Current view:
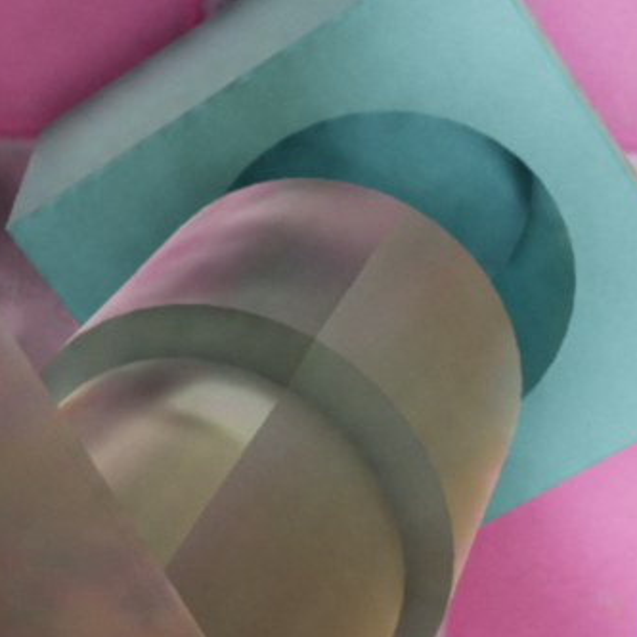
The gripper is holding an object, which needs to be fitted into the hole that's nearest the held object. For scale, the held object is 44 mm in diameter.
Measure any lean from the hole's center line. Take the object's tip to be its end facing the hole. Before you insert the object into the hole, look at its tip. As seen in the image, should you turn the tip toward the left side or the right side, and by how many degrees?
The left side, 17 degrees
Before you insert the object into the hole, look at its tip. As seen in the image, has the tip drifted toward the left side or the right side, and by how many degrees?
The right side, 17 degrees
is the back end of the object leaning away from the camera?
no
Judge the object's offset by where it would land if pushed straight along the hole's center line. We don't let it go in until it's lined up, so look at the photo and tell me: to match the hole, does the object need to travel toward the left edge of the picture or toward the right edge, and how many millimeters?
Toward the right edge, 8.2 mm
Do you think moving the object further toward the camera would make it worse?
Yes
